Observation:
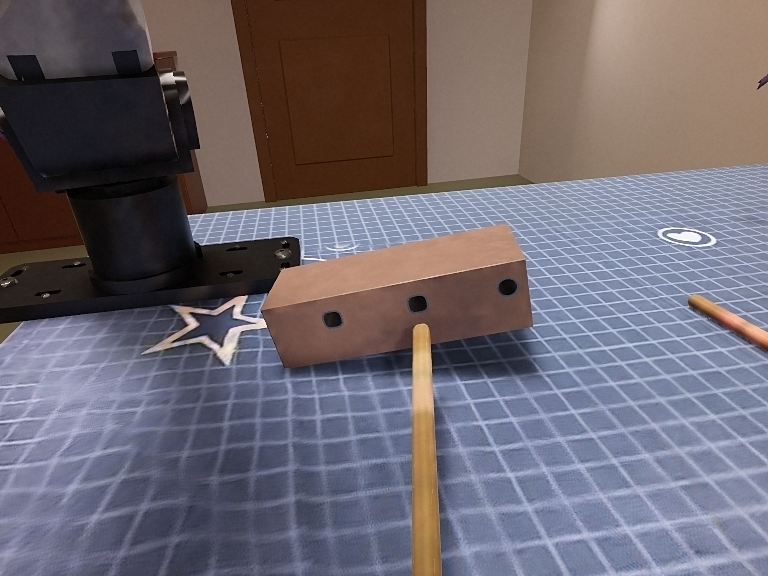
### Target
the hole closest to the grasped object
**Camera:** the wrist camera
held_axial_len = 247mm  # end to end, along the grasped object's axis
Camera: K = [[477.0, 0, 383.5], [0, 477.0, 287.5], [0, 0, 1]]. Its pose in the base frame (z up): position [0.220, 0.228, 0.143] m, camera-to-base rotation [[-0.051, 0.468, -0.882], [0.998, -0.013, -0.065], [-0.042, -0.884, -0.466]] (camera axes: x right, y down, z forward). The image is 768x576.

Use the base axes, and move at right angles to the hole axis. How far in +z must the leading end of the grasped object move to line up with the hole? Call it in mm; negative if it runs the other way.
3.0
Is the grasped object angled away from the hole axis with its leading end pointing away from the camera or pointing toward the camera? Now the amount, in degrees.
Away, 1 degree
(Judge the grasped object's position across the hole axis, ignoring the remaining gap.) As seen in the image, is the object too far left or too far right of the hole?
Too far right
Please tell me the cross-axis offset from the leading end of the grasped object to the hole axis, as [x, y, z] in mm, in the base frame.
[0.0, -1.4, 3.0]
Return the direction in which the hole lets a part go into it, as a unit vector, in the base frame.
[-1.00, 0.00, 0.00]
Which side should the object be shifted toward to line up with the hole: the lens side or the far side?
the lens side
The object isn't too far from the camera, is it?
Yes, it is.
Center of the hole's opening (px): [417, 303]
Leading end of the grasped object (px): [421, 328]
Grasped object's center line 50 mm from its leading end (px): [423, 408]
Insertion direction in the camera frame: [0.05, -0.47, 0.88]
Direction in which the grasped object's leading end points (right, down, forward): [0.06, -0.45, 0.89]
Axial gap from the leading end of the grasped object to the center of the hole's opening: 15.7 mm
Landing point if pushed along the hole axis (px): [420, 309]
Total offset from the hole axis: 3.3 mm
